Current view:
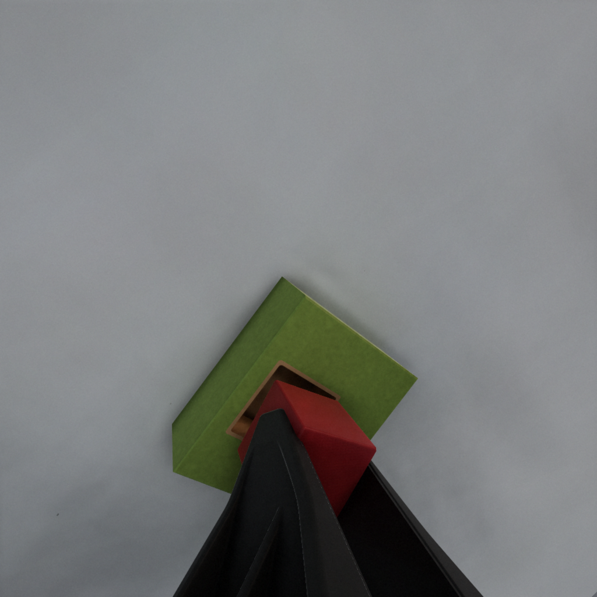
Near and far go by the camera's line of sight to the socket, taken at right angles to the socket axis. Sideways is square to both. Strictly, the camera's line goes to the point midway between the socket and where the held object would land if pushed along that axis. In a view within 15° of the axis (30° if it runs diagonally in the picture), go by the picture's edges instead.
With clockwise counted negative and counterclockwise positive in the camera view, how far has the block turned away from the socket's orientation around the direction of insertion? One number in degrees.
+10°
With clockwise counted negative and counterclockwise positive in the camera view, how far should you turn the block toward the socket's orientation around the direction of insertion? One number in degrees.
-10°
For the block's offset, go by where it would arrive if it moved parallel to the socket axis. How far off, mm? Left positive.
0.6 mm
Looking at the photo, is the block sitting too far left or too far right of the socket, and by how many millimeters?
Too far left, 0.6 mm
